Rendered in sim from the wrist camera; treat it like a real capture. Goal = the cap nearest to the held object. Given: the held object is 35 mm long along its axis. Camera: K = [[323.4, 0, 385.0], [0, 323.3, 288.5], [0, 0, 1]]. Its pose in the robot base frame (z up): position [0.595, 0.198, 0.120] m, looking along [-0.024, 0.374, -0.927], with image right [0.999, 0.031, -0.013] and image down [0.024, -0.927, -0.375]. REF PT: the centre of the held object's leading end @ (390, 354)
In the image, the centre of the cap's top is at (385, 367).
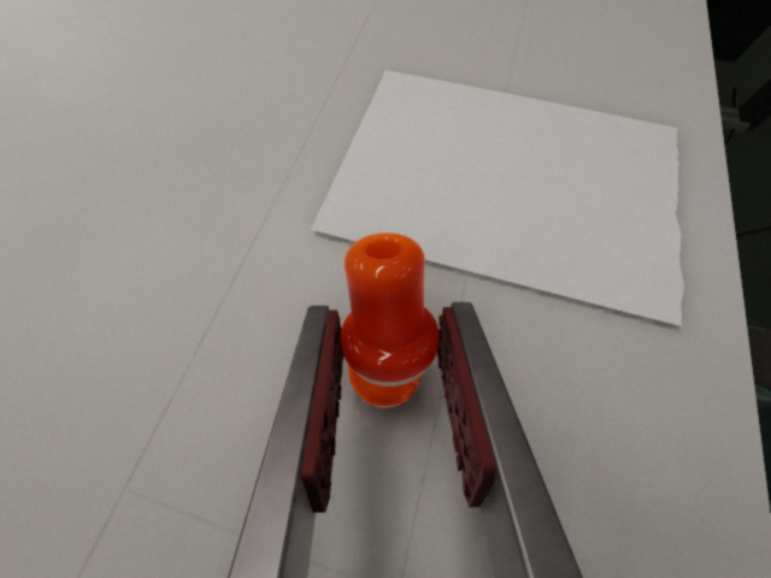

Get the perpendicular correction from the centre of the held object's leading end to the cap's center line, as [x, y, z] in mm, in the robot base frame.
[-1.9, -0.4, 0.0]

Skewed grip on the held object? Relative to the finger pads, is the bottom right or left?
right

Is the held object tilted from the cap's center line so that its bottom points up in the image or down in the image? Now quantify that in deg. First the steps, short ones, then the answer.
Bottom at (390, 354)
30 mm back along its center line: (384, 268)
If it were straight, that would be at (391, 326)
The difference has a component of 64.3 px up in the image
At about 4.47 px/mm, that's 64.3 / 4.47 = 14.4 mm
Its back end leans asin(14.4 / 30) = 29° that way, so its bottom points down in the image
Answer: down, 29 degrees

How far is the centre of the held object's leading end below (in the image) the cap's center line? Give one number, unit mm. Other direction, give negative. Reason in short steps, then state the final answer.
Bottom at (390, 354), cap at (385, 367)
Gap along the axis ≈ 21.0 mm
Pushed straight on, it lands at (390, 366)
Its miss has a component of 1.1 px up in the image
Scale that way ≈ 2.98 px/mm
Offset = 1.1 / 2.98 = 0.4 mm
Answer: -0.4

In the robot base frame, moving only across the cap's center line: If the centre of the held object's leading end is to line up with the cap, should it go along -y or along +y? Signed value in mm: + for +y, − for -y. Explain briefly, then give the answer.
Move right ≈ -1.9 mm, along [1.00, 0.03, 0.00]
Move down in the image ≈ 0.4 mm, along [0.03, -1.00, 0.00]
y: -1.9 × 0.03 + 0.4 × -1.0 = -0.5 mm
Answer: -0.5

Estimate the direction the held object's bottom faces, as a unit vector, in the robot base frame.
[0.06, -0.48, -0.88]

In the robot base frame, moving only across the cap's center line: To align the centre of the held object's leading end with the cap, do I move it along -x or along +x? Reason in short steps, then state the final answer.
Move right ≈ -1.9 mm, along [1.00, 0.03, 0.00]
Move down in the image ≈ 0.4 mm, along [0.03, -1.00, 0.00]
x: -1.9 × 1.0 + 0.4 × 0.03 = -1.9 mm
Answer: -x
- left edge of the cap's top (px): (347, 367)
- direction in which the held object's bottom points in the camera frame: [0.06, 0.77, 0.63]
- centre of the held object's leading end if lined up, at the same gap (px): (384, 356)
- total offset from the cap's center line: 2.0 mm
